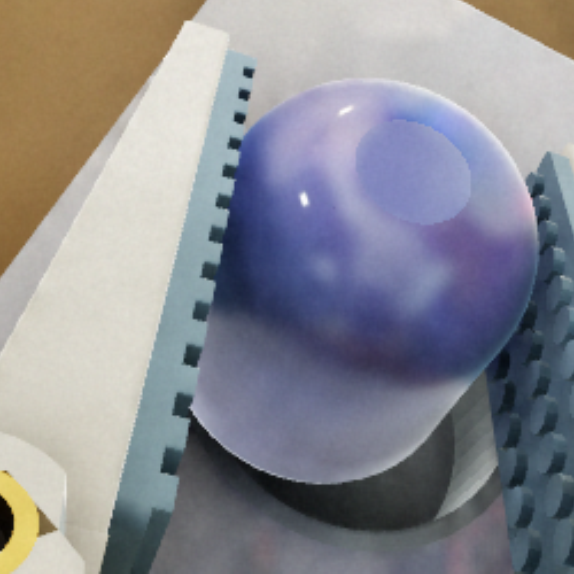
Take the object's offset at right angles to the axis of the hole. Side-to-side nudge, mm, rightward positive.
6.3 mm
